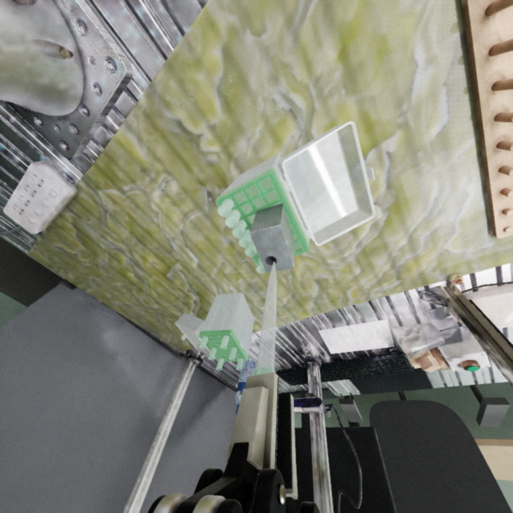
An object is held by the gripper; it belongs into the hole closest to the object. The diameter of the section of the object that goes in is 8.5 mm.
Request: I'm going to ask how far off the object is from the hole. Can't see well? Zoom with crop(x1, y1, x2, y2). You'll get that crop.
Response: crop(230, 220, 330, 320)
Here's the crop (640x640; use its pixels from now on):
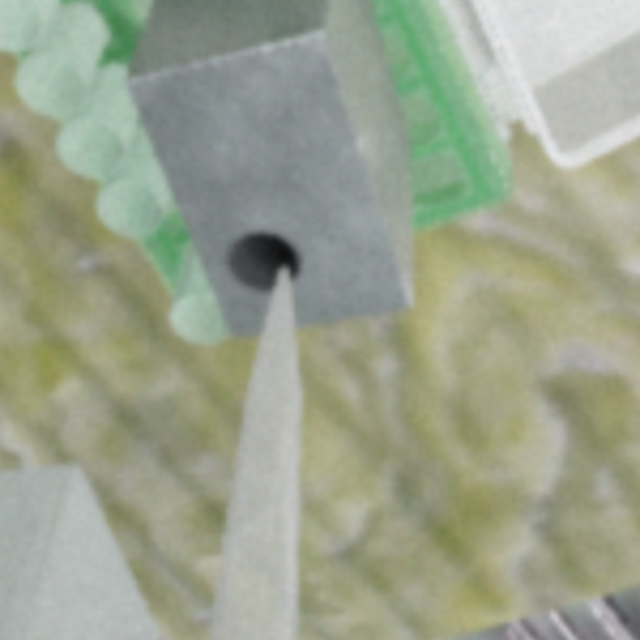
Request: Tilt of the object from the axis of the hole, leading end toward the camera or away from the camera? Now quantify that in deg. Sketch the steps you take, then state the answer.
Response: If it were straight, the object would be seen about 38° from end-on
It's seen about 32° from end-on
Its rear end leans 38 - 32 = 6° toward the camera, so its leading end points away from the camera
=> Away, 6 degrees
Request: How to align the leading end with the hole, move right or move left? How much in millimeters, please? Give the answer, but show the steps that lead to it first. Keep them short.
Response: Leading end at (284, 271), hole at (263, 262)
Gap along the axis ≈ 2.4 mm
Pushed straight in, it lands at (285, 263)
Its miss has a component of 22.2 px right
Scale that way ≈ 5.51 px/mm
Offset = 22.2 / 5.51 = 4.0 mm
=> Left, 4.0 mm
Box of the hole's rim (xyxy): [228, 234, 297, 289]
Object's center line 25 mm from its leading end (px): (277, 351)
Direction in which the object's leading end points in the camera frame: [0.12, -0.50, 0.86]
